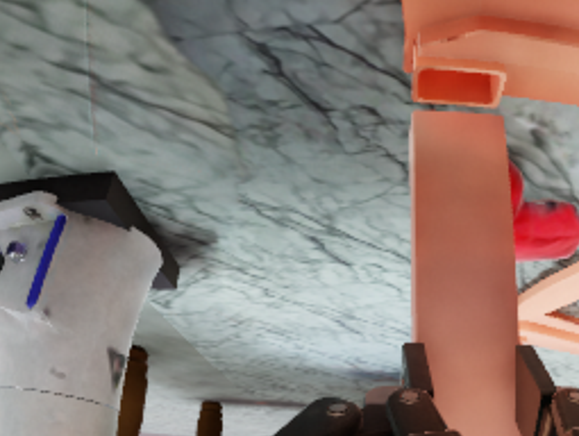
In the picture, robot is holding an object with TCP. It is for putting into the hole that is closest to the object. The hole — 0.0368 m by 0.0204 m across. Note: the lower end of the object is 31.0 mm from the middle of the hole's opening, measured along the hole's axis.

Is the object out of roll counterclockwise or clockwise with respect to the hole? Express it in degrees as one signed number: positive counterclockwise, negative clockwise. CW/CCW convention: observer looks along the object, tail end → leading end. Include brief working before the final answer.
Across its leading end, its midline runs from [410, 123] to [499, 128]
Matched to the hole, that would run from [410, 124] to [499, 128]
So it's rolled about 1° clockwise
Answer: -1
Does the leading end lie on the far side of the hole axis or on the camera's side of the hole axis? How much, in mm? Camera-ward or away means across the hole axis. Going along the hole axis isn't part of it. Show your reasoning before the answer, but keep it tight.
Leading end at [455, 125], hole at [458, 86]
Gap along the axis ≈ 31.0 mm
Pushed straight in, it lands at [452, 75]
Its miss has a component of 11.5 px towards the camera
Scale that way ≈ 1.58 px/mm
Offset = 11.5 / 1.58 = 7.3 mm
Answer: camera's side, 7.3 mm
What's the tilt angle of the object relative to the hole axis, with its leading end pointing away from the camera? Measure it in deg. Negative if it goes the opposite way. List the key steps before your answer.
Leading end at [455, 125]
50 mm back along its center line: [461, 239]
If it were straight, that would be at [459, 230]
The difference has a component of 10.1 px away from the camera
At about 1.35 px/mm, that's 10.1 / 1.35 = 7.5 mm
Its tail end leans asin(7.5 / 50) = 9° that way, so its leading end points towards the camera
Answer: -9
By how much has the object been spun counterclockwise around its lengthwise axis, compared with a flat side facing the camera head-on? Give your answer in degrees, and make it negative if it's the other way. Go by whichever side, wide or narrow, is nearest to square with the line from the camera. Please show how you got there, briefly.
Across its leading end, its midline runs from [410, 123] to [499, 128]
Square to the camera, that would run from [410, 128] to [500, 124]
So it's rolled about 10° clockwise
Answer: -10
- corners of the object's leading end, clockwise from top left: [412, 110], [504, 115], [494, 140], [409, 136]
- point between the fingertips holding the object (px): [465, 367]
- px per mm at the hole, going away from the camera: 1.5
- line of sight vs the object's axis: 57 degrees
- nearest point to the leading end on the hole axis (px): [461, 137]
